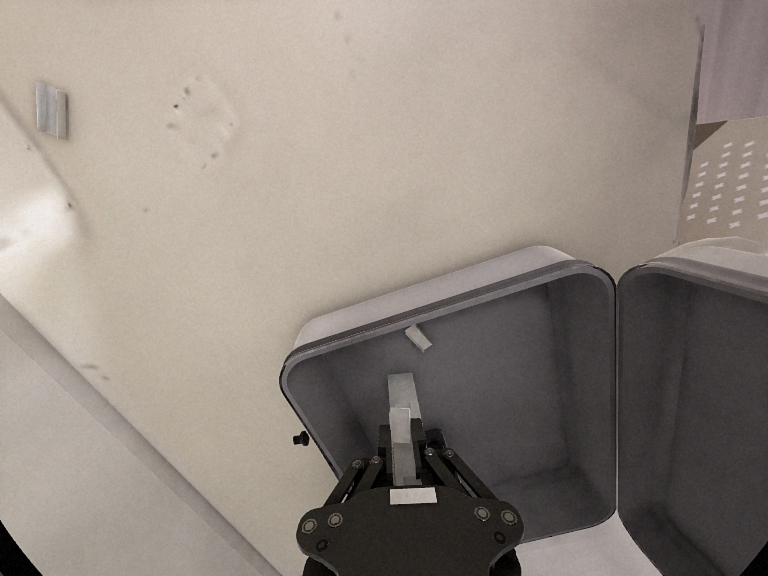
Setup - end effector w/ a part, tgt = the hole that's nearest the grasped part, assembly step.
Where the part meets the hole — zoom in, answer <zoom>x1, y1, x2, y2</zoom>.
<zoom>310, 410, 460, 560</zoom>
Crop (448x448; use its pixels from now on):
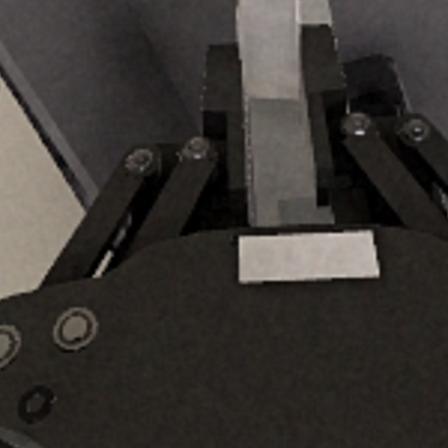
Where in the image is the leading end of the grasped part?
(273, 109)
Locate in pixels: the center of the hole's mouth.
(307, 214)
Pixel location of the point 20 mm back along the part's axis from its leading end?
(270, 46)
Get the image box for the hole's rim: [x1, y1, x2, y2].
[276, 194, 340, 235]
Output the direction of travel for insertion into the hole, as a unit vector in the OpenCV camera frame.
[0.08, 0.90, 0.42]
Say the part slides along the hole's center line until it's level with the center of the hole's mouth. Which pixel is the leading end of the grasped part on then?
(282, 230)
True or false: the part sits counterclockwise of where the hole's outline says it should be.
False.
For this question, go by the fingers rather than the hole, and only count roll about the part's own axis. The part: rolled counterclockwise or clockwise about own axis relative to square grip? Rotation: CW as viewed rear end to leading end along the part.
clockwise
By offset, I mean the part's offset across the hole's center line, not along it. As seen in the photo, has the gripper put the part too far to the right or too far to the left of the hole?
It has put it too far to the left.
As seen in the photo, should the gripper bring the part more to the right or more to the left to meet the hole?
It should bring it more to the right.
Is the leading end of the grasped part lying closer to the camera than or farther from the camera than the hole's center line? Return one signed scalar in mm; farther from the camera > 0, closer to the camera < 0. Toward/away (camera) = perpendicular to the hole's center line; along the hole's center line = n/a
-3.4
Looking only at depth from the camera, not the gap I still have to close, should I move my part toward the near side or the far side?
Toward the far side.
